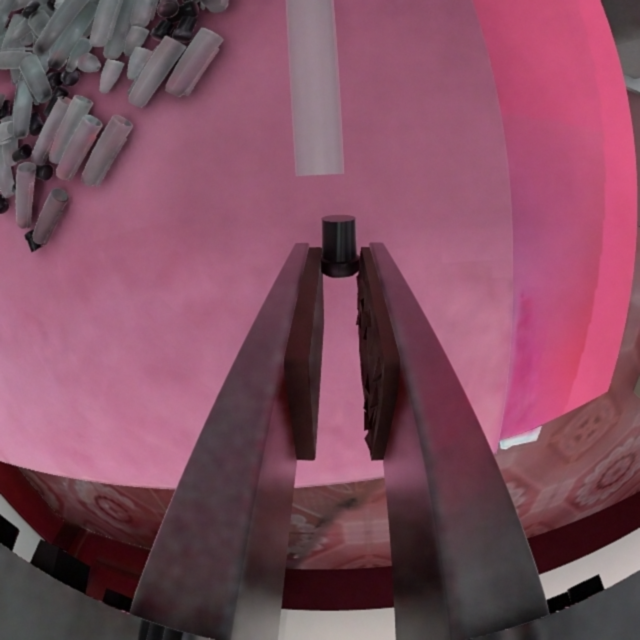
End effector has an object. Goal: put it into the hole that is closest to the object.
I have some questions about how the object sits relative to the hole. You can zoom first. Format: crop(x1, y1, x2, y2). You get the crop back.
crop(260, 140, 440, 320)
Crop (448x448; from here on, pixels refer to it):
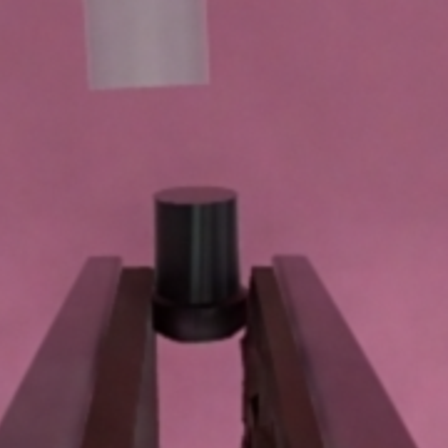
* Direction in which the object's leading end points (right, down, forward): [-0.05, -0.87, -0.50]
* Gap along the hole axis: 9 mm
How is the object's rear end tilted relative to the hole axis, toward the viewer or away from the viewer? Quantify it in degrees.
4° away
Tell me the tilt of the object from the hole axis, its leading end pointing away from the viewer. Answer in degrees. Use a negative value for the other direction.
-4
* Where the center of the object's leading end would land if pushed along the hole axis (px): (190, 84)
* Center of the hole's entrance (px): (148, 86)
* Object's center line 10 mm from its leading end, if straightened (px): (199, 310)
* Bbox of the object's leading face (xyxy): [151, 185, 238, 203]
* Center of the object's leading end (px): (195, 194)
